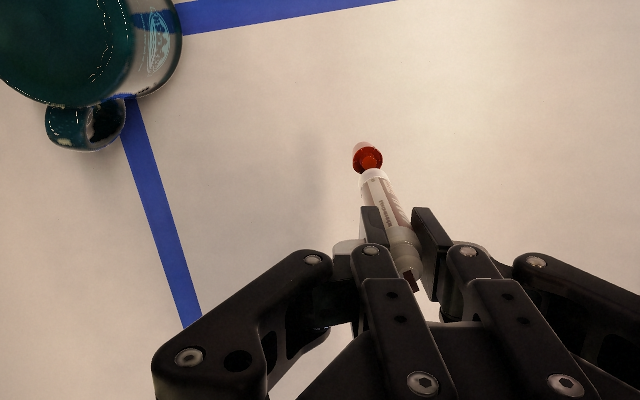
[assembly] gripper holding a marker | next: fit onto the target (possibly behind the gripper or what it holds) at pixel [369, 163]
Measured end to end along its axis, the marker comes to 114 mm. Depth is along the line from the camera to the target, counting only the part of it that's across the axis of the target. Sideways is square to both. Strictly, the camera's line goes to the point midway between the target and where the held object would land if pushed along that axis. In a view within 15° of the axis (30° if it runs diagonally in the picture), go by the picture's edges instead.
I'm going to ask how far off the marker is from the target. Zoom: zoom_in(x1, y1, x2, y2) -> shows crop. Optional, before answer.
zoom_in(330, 120, 430, 220)
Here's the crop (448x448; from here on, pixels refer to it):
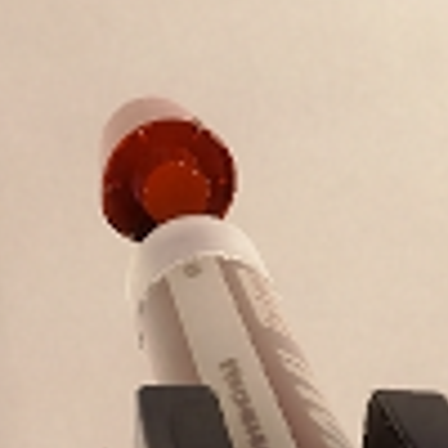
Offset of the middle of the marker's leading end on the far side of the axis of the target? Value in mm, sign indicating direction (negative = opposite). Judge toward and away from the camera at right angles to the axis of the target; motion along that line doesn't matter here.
+9
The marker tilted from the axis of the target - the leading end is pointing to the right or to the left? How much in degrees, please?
1° right
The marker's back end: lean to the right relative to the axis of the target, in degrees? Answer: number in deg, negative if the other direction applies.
-1
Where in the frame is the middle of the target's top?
[175, 195]
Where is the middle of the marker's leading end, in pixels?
[194, 280]
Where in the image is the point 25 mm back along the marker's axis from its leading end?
[219, 346]
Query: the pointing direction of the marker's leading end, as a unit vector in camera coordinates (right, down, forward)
[0.00, -0.35, 0.94]
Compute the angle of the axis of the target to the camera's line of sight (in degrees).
17
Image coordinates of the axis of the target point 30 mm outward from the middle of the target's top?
[209, 261]
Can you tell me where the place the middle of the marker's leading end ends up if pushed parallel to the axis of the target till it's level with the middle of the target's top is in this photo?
[185, 261]
